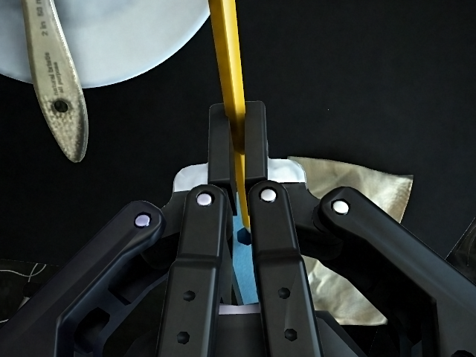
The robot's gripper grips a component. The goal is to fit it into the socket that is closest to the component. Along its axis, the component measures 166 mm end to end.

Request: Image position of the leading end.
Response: (250, 233)
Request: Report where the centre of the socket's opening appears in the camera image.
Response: (246, 235)
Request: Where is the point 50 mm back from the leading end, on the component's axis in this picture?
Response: (244, 183)
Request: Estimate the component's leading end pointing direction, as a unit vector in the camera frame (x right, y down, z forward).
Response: [0.09, 0.59, 0.81]
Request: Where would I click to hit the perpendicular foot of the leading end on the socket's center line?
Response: (246, 233)
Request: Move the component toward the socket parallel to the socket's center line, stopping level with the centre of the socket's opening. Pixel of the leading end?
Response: (250, 235)
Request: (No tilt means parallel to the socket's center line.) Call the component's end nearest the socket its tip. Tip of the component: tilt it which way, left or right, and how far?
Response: 4° to the left
